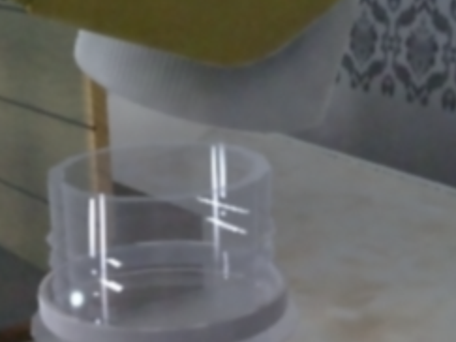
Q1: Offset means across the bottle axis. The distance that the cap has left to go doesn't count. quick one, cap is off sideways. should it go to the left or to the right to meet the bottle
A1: to the left

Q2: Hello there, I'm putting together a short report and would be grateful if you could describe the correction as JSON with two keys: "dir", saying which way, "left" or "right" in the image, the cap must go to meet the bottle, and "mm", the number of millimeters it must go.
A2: {"dir": "left", "mm": 5}

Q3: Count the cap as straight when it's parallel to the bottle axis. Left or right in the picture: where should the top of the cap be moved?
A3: Left

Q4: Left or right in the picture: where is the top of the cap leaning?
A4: Right

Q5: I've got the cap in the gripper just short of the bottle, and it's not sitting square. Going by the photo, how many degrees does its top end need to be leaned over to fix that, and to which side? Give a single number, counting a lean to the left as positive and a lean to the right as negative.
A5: 16°

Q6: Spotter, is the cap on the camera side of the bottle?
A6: No

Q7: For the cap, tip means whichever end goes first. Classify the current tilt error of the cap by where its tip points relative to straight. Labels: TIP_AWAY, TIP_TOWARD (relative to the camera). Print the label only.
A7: TIP_AWAY

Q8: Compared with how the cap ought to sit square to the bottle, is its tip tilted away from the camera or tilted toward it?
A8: Away from the camera
